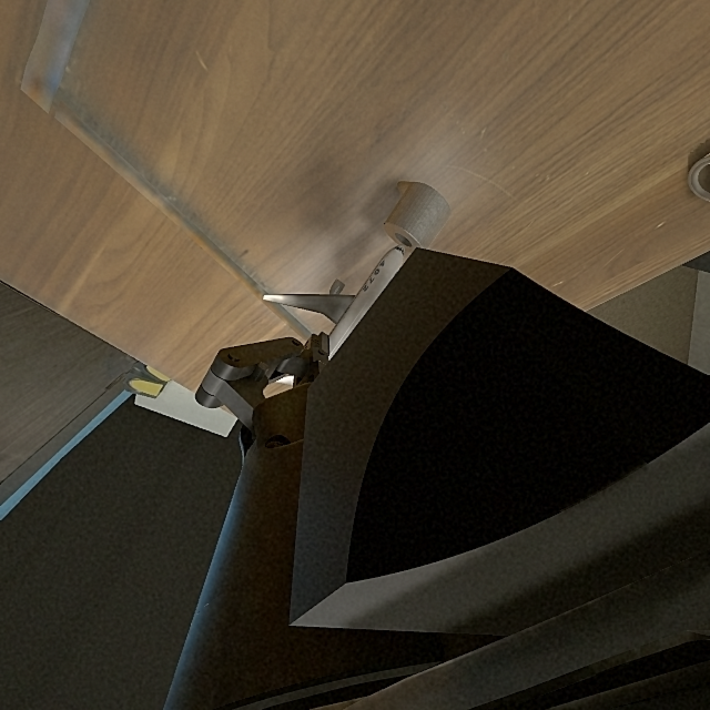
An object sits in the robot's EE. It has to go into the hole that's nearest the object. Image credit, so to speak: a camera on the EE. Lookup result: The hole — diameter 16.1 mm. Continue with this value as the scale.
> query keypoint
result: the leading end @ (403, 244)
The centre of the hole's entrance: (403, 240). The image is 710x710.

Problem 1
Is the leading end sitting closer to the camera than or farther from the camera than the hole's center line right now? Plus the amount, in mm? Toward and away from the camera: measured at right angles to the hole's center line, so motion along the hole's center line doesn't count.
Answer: Unclear from this view: probably between 8 mm closer and 4 mm farther. I'd look again from closer, or from another side.
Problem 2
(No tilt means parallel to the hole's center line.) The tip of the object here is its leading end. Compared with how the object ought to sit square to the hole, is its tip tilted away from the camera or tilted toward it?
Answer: Away from the camera
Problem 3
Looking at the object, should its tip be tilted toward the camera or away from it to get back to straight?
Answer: toward
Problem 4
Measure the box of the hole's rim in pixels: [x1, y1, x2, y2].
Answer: [394, 233, 412, 247]
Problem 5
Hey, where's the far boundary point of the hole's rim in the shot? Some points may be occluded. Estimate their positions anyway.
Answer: (401, 242)
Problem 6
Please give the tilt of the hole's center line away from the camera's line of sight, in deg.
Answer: 74
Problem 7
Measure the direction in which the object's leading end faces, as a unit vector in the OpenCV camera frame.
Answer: [0.57, -0.80, -0.16]
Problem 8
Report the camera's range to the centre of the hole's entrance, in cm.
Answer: 20.1 cm
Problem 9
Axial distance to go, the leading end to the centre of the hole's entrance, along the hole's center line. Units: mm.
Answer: 3 mm
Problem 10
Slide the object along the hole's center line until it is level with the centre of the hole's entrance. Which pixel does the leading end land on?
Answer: (405, 241)
